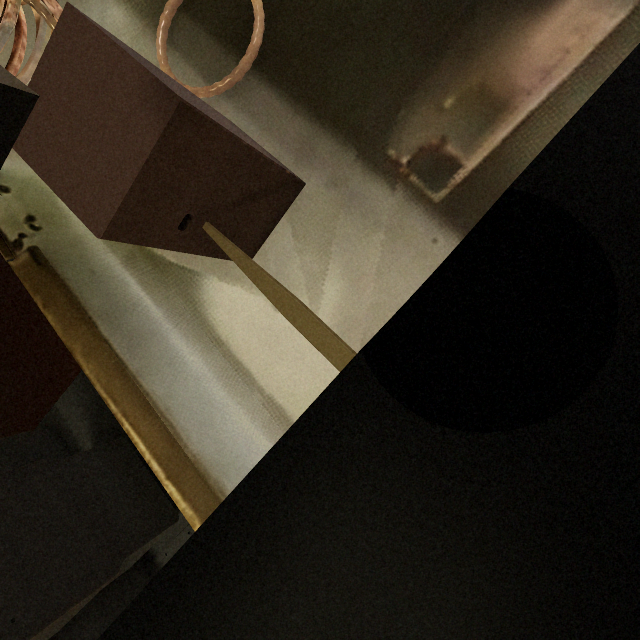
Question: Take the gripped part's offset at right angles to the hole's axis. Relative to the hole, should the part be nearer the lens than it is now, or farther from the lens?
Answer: Nearer
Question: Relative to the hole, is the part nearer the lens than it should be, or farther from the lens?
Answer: Farther
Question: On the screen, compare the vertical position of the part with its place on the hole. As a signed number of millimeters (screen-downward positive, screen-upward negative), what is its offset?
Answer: -3.9 mm
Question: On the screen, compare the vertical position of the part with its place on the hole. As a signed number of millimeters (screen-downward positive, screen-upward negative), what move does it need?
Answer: +3.9 mm
